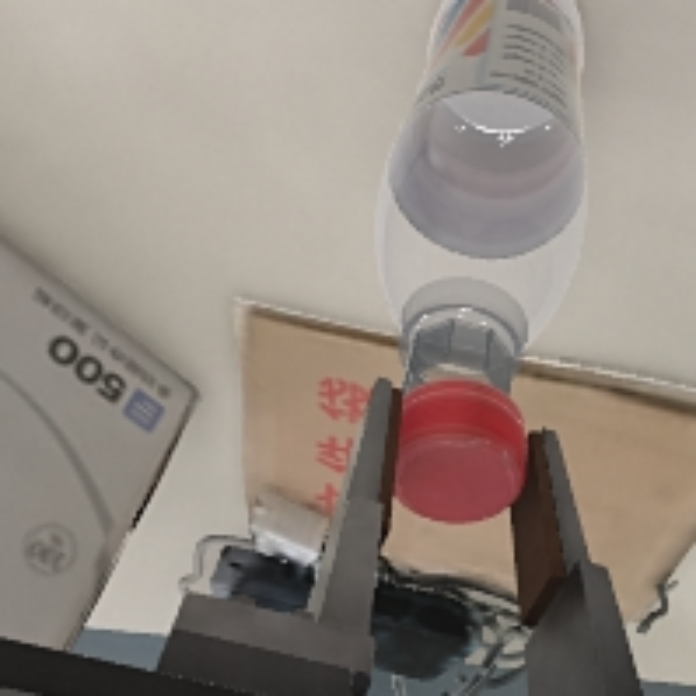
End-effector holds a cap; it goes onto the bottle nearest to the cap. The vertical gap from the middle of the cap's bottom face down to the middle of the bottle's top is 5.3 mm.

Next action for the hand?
Swing the cap's back end 2 deg left and 5 deg to the far side, pivoting on its leading end. Shift the cap 2.2 mm left and 3.9 mm to the near side. Then push it straight on.
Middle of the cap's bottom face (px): (458, 427)
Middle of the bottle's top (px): (453, 398)
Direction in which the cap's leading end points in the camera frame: [0.05, -0.63, 0.77]
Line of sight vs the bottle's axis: 47 deg
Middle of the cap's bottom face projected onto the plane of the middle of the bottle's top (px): (460, 410)
